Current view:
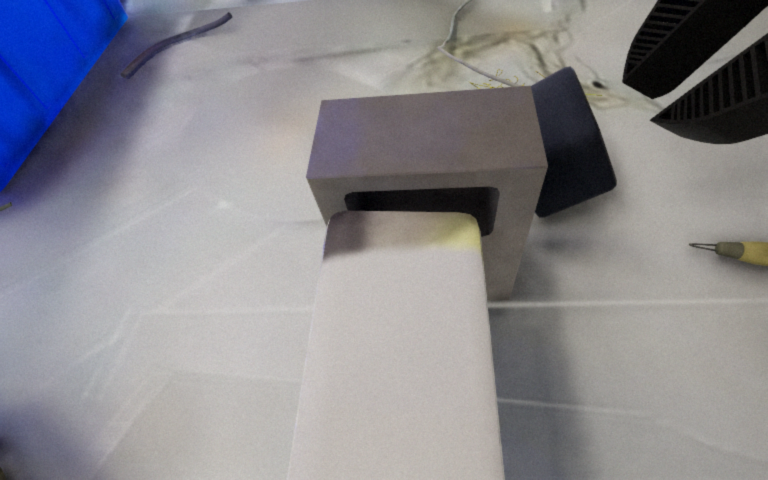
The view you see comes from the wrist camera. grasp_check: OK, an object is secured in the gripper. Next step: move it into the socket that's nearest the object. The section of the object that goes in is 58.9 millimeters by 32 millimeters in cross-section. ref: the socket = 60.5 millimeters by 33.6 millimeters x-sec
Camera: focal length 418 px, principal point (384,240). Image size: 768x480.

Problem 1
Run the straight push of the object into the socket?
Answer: Not yet. Twist the object 6° anticlockwise, as seen from its back end. Move the object 7.5 mm to the right and 3.0 mm toward the viewer. Then slide it straight in.
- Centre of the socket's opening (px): (421,215)
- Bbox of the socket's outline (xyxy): [341, 186, 500, 239]
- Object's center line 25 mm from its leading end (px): (401,284)
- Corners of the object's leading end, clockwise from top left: (335,206), (472,209), (462,251), (343,248)
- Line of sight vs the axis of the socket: 54°
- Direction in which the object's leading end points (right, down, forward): [0.04, -0.83, 0.55]
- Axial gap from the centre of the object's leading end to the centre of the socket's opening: 5.5 mm
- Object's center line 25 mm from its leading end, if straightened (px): (401,284)
